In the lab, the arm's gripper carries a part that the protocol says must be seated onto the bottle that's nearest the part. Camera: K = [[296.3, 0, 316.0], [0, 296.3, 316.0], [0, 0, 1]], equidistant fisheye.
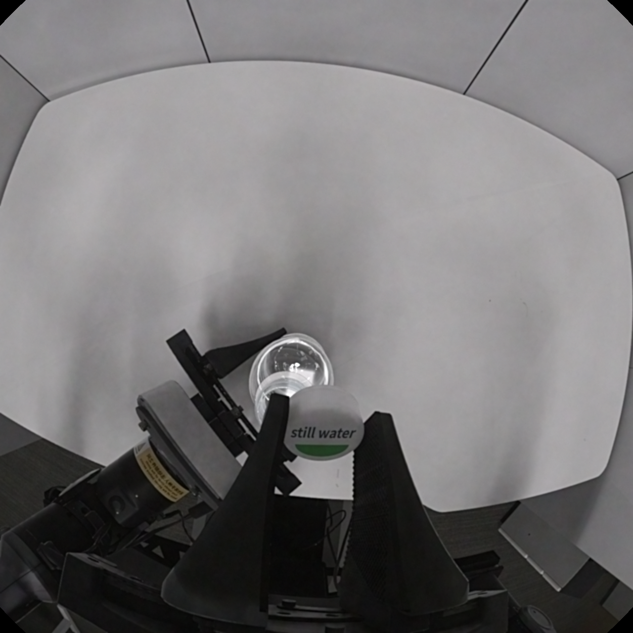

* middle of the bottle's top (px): [283, 412]
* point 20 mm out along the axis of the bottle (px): [279, 426]
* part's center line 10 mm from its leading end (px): [323, 432]
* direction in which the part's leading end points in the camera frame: [-0.04, -0.40, 0.92]
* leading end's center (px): [321, 415]
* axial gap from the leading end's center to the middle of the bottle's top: 15 mm

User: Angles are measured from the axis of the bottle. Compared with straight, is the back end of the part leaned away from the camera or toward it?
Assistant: Away from the camera

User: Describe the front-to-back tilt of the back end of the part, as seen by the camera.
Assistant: Leaning away from the camera
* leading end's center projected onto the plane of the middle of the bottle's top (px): [320, 405]
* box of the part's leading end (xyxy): [282, 384, 360, 441]

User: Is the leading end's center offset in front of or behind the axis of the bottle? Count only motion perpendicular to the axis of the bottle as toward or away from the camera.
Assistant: in front

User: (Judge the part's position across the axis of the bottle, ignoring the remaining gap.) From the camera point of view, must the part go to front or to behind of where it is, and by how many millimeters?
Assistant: To behind, 4 mm
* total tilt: 25°
